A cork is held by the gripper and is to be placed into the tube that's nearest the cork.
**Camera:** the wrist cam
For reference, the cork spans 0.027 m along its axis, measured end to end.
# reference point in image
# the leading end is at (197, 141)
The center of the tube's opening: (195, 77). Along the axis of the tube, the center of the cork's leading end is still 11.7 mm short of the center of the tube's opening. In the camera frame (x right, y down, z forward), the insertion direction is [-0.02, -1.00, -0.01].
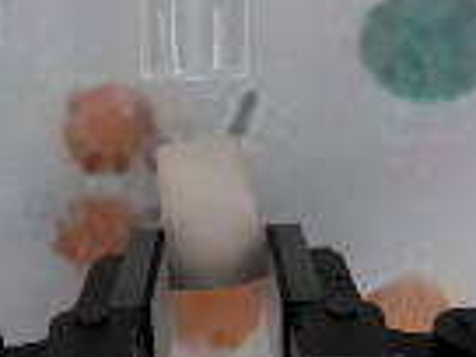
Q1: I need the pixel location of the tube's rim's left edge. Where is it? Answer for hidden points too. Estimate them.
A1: (147, 78)
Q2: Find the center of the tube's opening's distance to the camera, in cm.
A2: 15.0 cm
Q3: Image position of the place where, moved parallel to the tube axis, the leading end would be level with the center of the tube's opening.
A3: (196, 79)
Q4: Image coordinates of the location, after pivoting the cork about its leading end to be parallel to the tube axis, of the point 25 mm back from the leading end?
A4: (199, 272)
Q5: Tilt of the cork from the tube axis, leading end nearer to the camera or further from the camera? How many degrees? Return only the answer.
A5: Further, 4°
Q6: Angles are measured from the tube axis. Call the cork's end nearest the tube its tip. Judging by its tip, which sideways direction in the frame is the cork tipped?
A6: Left
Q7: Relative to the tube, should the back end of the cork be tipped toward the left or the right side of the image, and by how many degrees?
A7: Toward the left side, 8 degrees
